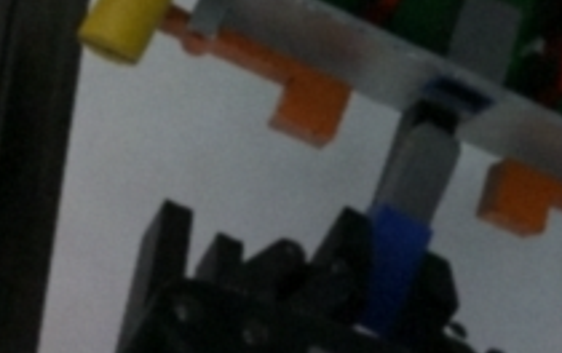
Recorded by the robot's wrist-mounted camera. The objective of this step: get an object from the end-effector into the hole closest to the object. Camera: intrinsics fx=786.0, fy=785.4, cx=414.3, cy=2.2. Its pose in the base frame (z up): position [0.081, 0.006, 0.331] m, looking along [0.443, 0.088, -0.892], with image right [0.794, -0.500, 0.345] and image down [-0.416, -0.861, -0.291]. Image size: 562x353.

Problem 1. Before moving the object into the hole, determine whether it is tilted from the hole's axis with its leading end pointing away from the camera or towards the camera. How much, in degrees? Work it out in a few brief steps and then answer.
If it were straight, the object would be seen about 69° from end-on
It's seen about 72° from end-on
Its tail end leans 72 - 69 = 3° away from the camera, so its leading end points towards the camera
=> towards, 3°

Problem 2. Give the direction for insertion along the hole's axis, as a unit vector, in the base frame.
[0.79, 0.60, -0.09]

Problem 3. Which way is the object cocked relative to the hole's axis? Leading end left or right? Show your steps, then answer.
Leading end at (438, 133)
30 mm back along its center line: (388, 245)
If it were straight, that would be at (402, 249)
The difference has a component of 14.6 px left
At about 4.31 px/mm, that's 14.6 / 4.31 = 3.4 mm
Its tail end leans asin(3.4 / 30) = 7° that way, so its leading end points right
=> right

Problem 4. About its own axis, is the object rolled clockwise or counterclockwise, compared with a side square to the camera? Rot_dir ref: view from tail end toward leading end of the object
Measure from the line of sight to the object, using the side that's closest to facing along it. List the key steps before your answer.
Across its leading end, its midline runs from (420, 122) to (456, 143)
Square to the camera, that would run from (418, 123) to (458, 142)
So it's rolled about 18° clockwise
=> clockwise

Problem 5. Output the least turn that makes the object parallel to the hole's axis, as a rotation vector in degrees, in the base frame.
[-2, 4, 5]

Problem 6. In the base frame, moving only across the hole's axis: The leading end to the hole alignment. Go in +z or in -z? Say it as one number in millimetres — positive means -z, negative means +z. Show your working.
Move right ≈ 2.0 mm, along [0.59, -0.74, 0.32]
Move away from the camera ≈ 2.1 mm, along [0.12, -0.30, -0.94]
z: 2.0 × 0.32 + 2.1 × -0.94 = -1.3 mm
=> 1.3

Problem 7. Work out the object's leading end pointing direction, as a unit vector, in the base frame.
[0.85, 0.53, -0.01]

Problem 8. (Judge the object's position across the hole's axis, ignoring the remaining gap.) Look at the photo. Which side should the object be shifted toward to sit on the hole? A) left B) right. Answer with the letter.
B

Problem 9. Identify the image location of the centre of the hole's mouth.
(458, 95)

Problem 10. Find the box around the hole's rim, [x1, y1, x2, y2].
[429, 79, 489, 111]

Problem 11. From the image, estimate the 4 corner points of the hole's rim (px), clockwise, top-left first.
(429, 90), (444, 79), (489, 101), (472, 111)

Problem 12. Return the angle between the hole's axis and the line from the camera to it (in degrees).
66°

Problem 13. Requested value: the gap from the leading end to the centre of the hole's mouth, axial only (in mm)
12.2 mm

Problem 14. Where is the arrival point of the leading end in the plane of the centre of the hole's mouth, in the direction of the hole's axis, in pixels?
(452, 90)
